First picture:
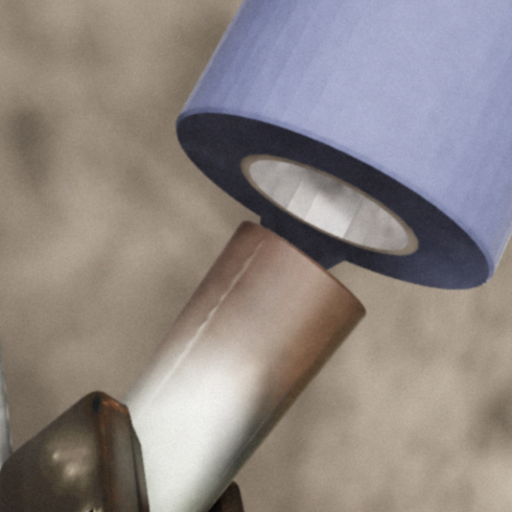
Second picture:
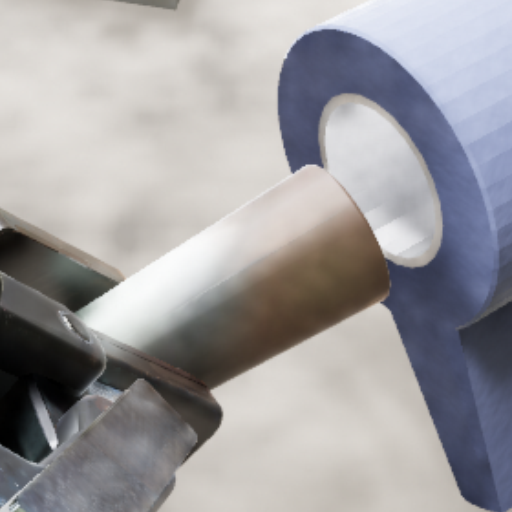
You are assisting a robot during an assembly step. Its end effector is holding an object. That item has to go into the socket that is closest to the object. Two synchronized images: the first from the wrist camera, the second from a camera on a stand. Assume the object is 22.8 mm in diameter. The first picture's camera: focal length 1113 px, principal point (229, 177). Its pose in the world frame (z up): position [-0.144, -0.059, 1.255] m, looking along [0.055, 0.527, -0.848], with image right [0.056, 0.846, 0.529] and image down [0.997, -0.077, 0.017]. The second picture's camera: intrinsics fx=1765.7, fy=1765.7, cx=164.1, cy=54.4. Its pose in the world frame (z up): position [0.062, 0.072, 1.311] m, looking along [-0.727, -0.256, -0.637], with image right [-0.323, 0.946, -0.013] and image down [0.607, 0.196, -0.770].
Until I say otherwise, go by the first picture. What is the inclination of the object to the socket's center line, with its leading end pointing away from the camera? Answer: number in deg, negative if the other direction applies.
-6
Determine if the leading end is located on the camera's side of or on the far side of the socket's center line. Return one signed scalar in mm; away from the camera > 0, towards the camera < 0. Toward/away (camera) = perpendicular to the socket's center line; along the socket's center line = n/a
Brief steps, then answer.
The first picture: leading end at (305, 266), socket at (327, 206)
The second picture: leading end at (347, 230), socket at (378, 180)
Let g be the gap along the axis, d the offset away from the first picture's camera, and s the offset to the right in the first picture
s ≈ 0.9 mm
In the first picture it looks 9.3 mm out along the axis: 0.96 g + 0.28 d = 9.3
In the second picture it looks 4.4 mm across the axis (down is positive): 0.95 d + 0.32 s = 4.4
Solving: g = 8.4 mm, d = 4.3 mm
Final answer: 4.3
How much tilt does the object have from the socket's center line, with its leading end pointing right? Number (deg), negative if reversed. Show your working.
Leading end at (305, 266)
30 mm back along its center line: (179, 433)
If it were straight, that would be at (211, 453)
The difference has a component of 38.0 px left
At about 7.11 px/mm, that's 38.0 / 7.11 = 5.3 mm
Its back end leans asin(5.3 / 30) = 10° that way, so its leading end points right
Final answer: 10
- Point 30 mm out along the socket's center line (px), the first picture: (234, 393)
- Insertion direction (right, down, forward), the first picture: [0.45, -0.85, 0.26]
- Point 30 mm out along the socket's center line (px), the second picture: (218, 265)
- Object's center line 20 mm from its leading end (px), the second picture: (234, 296)
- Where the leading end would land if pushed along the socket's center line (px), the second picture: (390, 207)
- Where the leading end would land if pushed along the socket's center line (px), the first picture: (329, 216)
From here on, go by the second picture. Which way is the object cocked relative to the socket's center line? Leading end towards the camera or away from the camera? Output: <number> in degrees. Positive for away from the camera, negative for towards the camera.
-12
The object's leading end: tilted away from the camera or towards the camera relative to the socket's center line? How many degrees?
12° towards
